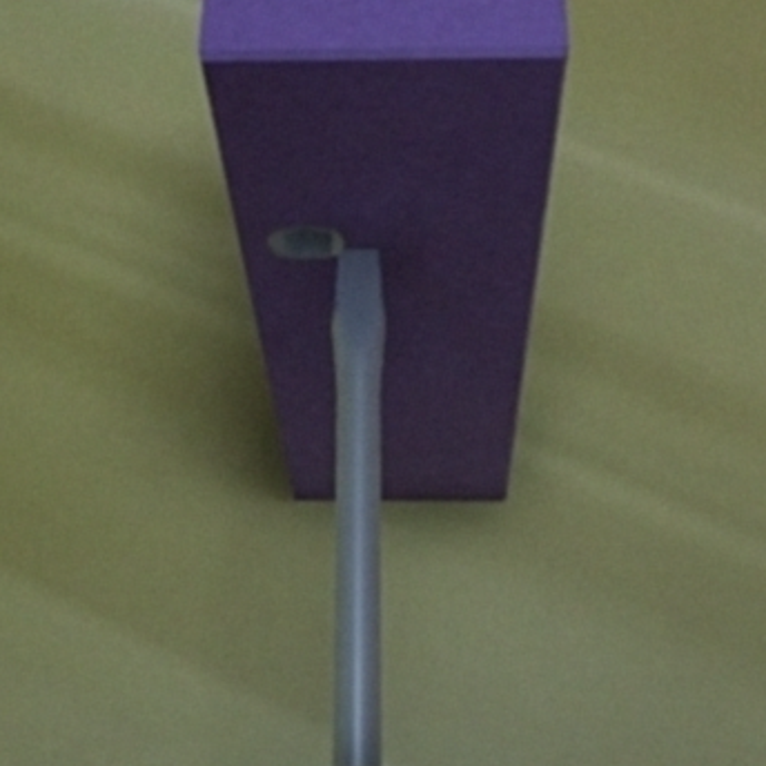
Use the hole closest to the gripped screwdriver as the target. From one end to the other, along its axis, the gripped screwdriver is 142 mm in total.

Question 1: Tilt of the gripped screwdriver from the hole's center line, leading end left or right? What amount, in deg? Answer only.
0°

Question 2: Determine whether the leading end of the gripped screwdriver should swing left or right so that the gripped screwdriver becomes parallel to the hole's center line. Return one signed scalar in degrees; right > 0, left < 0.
0

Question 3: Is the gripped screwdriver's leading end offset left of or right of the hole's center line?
Right

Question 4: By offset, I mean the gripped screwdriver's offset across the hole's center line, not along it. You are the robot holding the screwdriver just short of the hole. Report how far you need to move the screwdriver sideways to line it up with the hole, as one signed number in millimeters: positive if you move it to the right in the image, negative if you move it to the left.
-5 mm

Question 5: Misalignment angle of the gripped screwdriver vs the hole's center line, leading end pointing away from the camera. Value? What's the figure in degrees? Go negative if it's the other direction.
+6

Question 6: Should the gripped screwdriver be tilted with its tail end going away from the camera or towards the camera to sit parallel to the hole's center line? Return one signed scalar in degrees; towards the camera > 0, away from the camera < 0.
-6

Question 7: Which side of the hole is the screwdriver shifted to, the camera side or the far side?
The camera side, 3 mm.

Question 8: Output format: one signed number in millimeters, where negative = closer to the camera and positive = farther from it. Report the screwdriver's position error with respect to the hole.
-3
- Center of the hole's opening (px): (305, 243)
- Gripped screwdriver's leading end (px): (359, 251)
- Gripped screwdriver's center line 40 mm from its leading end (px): (357, 710)
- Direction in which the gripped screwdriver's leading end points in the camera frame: [0.00, -0.80, 0.60]
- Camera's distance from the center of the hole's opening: 12.8 cm
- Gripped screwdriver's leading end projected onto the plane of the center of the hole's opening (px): (359, 228)
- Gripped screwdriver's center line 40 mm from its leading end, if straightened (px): (350, 726)
